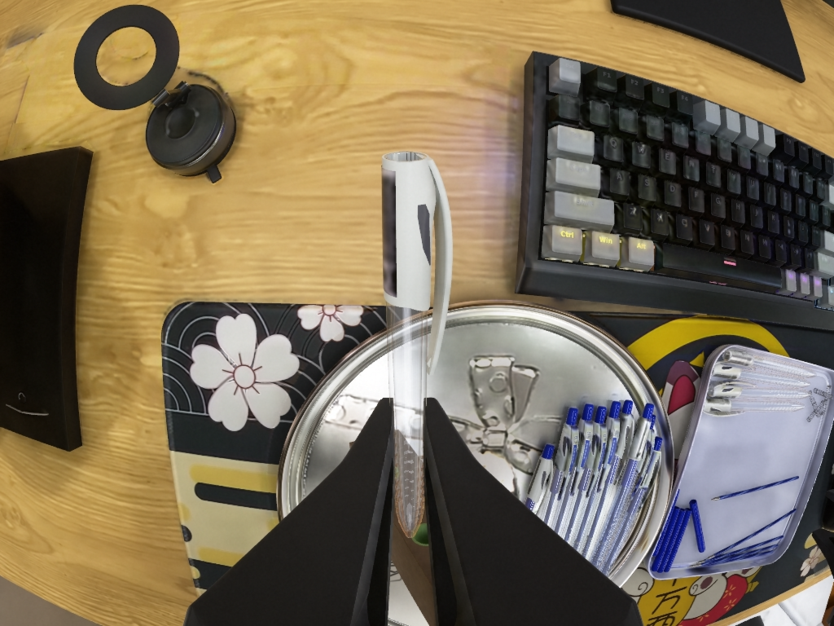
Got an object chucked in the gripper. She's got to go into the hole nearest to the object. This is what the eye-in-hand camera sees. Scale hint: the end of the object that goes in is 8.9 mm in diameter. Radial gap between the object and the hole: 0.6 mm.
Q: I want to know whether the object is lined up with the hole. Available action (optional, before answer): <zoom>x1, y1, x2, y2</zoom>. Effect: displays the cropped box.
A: <zoom>310, 460, 470, 620</zoom>
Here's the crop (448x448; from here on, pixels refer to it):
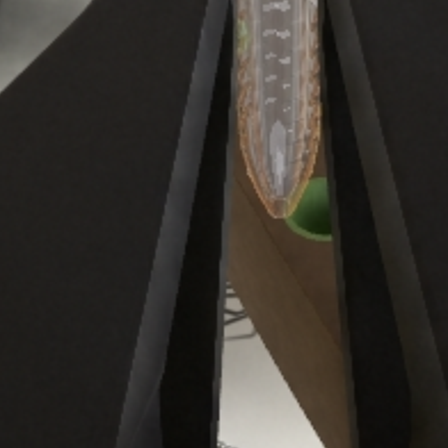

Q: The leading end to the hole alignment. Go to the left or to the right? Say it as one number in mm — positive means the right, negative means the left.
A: 6.0

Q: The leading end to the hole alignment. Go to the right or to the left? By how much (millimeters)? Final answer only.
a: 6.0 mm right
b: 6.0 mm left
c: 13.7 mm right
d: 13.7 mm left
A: a

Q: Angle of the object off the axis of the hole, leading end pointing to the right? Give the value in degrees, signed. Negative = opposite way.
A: -0.8

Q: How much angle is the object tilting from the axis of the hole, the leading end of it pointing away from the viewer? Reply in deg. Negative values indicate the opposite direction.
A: 13.3

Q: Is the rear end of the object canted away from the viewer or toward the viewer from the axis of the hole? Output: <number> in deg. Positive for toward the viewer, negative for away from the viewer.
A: 13.3

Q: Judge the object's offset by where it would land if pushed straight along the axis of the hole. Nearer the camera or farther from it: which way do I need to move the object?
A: Farther from it.

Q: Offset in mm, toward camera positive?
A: 9.9 mm

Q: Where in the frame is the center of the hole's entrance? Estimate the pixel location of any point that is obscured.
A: [325, 208]

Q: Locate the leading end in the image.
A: [280, 207]

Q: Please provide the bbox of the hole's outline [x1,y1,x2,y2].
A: [289, 182, 361, 235]

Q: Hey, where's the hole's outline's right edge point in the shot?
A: [361, 207]

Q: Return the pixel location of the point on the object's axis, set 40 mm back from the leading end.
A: [278, 39]

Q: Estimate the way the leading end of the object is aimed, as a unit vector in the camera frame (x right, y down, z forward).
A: [-0.01, 0.83, 0.56]

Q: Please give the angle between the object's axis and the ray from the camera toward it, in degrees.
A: 26.2°

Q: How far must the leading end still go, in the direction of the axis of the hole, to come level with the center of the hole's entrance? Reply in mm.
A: 12.5 mm

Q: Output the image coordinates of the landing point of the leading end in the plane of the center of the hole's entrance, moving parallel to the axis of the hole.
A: [282, 262]

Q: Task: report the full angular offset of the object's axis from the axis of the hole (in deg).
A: 13.3°
